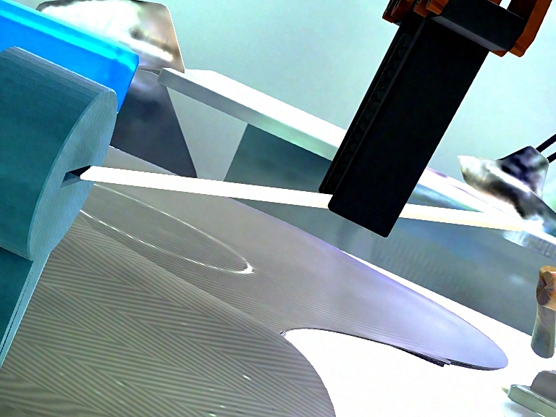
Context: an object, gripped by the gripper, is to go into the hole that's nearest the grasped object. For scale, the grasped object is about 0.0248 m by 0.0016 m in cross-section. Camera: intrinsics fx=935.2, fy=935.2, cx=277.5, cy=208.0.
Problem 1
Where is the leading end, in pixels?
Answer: [86, 172]
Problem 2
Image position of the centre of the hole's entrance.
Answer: [75, 176]
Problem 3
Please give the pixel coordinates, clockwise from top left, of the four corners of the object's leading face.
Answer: [80, 174], [91, 165], [91, 170], [79, 179]
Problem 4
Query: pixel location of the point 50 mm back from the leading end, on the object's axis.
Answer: [234, 189]
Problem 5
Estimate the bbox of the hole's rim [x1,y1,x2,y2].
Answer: [59, 164, 90, 188]
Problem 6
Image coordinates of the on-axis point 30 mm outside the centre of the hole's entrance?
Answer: [156, 212]
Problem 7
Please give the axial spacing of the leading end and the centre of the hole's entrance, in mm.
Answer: 3.6 mm
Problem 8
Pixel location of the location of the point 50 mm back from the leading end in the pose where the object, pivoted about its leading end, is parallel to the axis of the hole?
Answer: [221, 233]
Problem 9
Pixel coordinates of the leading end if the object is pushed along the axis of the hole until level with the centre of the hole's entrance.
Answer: [76, 167]
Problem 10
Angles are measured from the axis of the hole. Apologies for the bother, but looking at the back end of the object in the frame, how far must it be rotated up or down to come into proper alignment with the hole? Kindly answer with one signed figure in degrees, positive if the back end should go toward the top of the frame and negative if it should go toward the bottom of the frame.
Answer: -18°
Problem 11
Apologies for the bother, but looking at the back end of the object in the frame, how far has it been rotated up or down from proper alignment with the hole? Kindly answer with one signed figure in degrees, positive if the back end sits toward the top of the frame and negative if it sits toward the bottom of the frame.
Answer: +18°
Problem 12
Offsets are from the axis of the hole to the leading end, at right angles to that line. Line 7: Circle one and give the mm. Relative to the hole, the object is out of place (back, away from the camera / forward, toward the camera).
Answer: Forward, toward the camera, 4.4 mm
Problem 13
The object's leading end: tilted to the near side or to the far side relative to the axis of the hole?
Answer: Near side
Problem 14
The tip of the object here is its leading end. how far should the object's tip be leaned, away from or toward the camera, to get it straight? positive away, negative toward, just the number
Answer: +4°
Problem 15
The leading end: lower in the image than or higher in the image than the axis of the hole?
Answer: Higher
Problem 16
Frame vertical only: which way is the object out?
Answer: Toward the top
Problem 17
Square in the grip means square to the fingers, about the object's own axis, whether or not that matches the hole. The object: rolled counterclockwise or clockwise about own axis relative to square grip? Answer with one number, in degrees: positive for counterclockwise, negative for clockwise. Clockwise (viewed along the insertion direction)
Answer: -1
